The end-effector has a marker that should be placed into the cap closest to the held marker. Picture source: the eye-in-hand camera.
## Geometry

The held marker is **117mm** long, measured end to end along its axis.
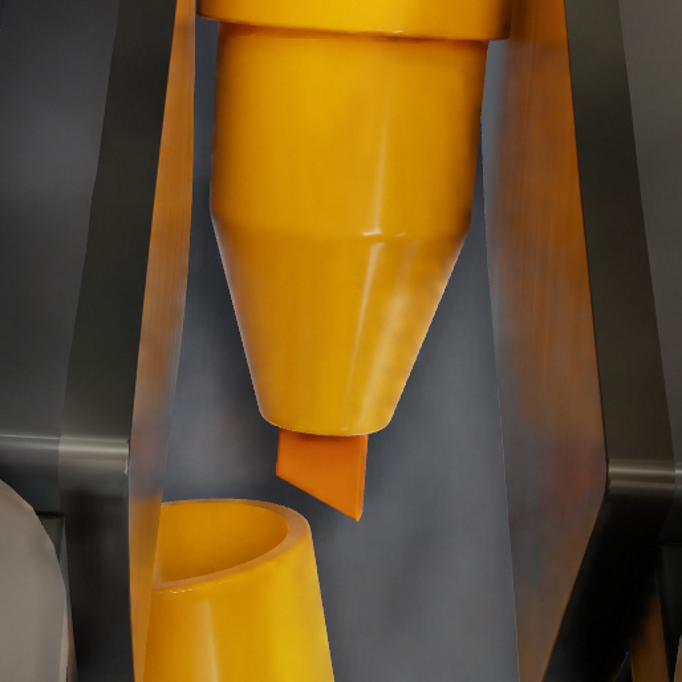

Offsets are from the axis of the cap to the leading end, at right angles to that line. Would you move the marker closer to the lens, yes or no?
No

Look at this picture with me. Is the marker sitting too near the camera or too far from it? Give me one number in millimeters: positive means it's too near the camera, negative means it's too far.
+3.5 mm

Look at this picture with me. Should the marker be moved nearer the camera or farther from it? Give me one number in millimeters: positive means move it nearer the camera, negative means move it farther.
-3.5 mm

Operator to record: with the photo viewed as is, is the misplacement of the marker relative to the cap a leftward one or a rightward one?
Rightward

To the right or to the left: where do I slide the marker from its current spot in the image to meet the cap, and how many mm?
To the left, 8.9 mm

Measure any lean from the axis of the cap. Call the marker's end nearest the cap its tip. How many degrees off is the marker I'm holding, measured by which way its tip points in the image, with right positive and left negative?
-10.1°

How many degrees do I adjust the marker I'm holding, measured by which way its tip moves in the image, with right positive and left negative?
10.1°
